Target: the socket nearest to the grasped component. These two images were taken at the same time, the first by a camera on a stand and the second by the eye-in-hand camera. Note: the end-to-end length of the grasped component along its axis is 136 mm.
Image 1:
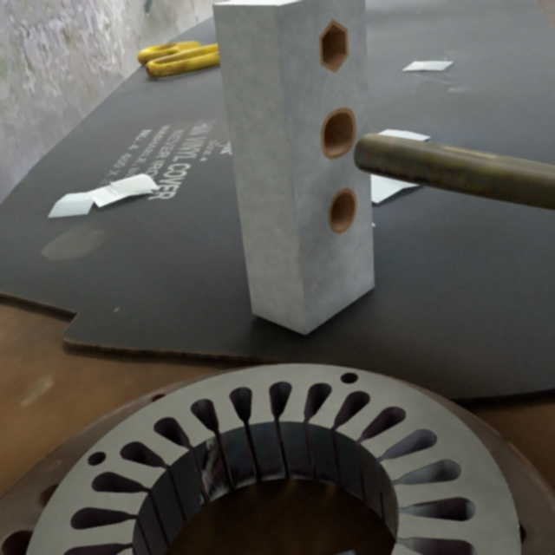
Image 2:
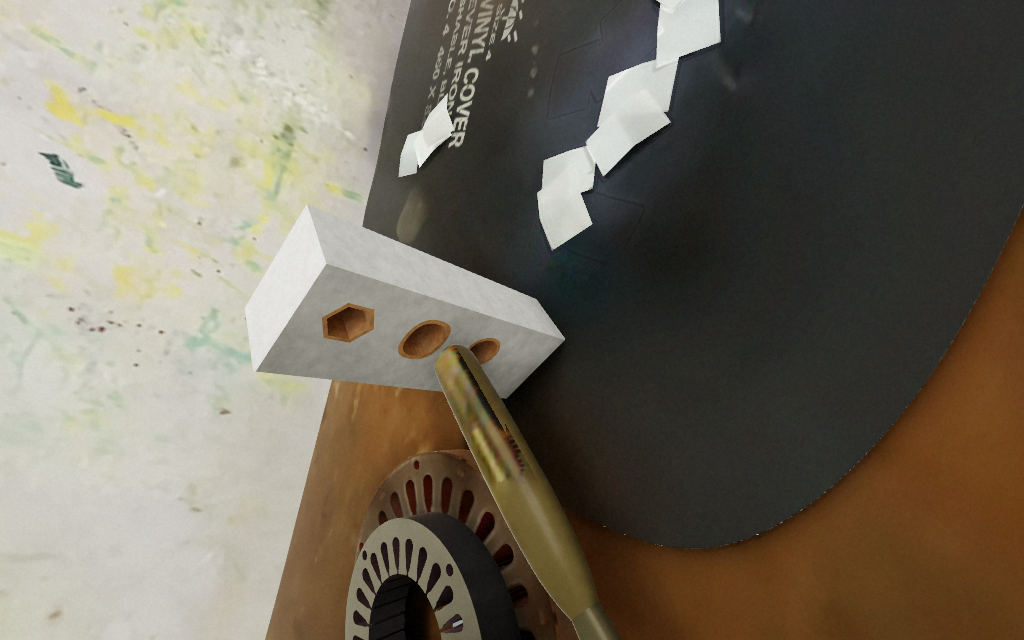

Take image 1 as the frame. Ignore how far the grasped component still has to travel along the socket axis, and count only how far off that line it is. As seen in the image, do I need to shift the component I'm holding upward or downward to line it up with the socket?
upward

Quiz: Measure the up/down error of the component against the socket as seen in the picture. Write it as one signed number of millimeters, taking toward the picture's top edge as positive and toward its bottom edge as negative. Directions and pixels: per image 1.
-4.1 mm

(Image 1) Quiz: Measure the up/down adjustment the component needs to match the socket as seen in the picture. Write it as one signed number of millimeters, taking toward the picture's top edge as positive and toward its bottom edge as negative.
+4.1 mm

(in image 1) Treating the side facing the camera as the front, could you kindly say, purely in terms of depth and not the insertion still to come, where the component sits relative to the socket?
Behind it

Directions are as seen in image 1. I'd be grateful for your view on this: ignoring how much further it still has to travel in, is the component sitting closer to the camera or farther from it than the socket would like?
farther

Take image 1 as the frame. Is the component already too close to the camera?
No
